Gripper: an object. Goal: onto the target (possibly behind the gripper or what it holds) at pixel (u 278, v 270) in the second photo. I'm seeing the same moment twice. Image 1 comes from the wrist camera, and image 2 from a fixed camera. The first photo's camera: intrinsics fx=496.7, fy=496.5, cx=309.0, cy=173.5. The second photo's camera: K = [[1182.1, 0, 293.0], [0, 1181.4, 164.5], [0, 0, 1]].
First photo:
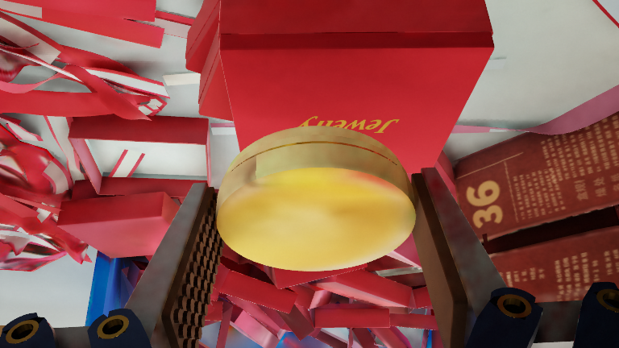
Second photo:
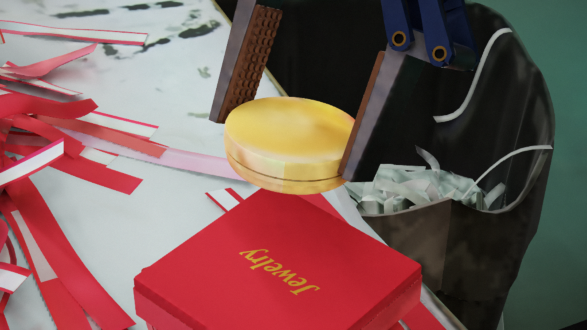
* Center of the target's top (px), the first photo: (346, 125)
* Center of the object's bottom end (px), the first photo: (314, 182)
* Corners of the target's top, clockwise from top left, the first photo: (217, 50), (497, 47), (430, 174), (244, 177)
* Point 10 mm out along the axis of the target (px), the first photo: (348, 146)
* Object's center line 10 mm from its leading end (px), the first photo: (315, 209)
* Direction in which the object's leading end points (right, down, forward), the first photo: [-0.02, -0.80, 0.60]
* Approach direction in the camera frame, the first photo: [-0.03, -0.89, 0.46]
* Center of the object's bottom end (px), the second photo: (290, 161)
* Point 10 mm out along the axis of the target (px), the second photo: (278, 253)
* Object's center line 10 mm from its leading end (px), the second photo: (293, 141)
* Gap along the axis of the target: 37.7 mm
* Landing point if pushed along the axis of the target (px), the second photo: (291, 227)
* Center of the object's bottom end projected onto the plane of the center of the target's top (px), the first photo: (310, 87)
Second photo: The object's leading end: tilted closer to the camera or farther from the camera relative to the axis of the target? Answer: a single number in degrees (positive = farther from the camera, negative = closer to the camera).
-8
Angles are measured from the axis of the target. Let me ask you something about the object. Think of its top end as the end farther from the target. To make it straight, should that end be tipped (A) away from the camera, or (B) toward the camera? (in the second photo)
B
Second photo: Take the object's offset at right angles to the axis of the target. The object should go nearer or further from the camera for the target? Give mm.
Nearer, 28.7 mm.
